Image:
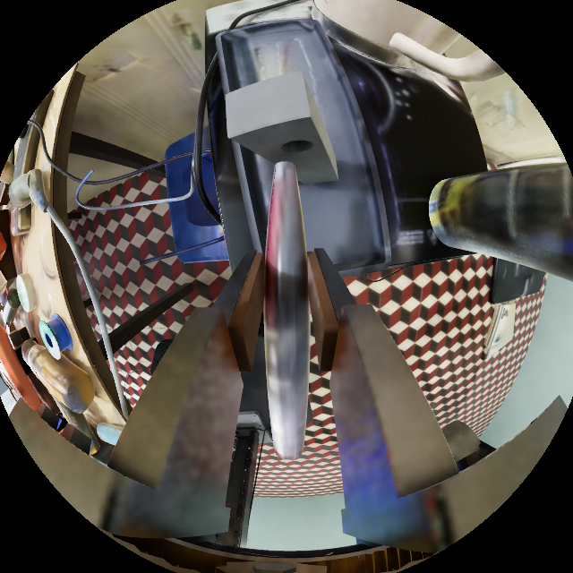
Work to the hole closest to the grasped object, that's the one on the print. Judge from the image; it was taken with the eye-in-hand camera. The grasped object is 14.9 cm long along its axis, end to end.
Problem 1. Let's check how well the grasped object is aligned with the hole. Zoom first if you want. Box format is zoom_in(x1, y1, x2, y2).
zoom_in(220, 110, 360, 250)
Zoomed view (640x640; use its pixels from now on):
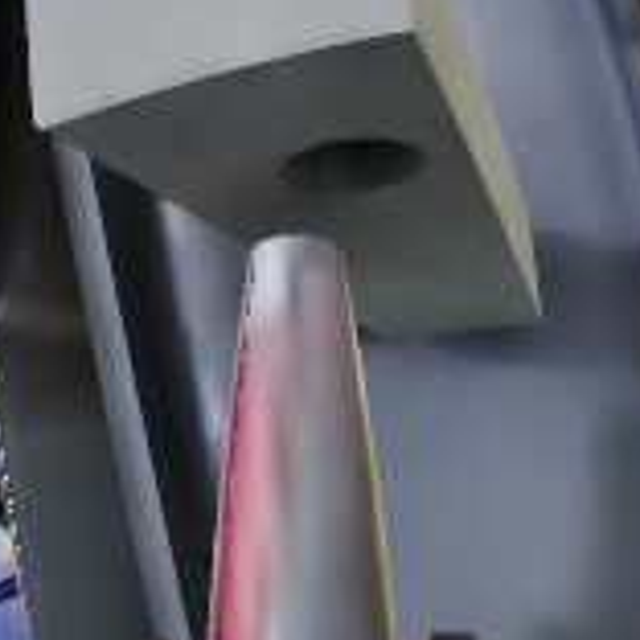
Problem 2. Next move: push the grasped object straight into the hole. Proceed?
No. Tilt the grasped object's back end 5° right and 5° away from the camera, pivoting on its leading end. Shift the grasped object 5.4 mm right and 6.8 mm toward the camera. Then guide it straight in.
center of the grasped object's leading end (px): (296, 252)
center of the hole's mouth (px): (351, 167)
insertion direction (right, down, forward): [-0.11, -0.95, -0.28]
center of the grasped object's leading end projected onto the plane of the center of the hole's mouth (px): (289, 201)
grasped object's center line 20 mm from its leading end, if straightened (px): (322, 474)
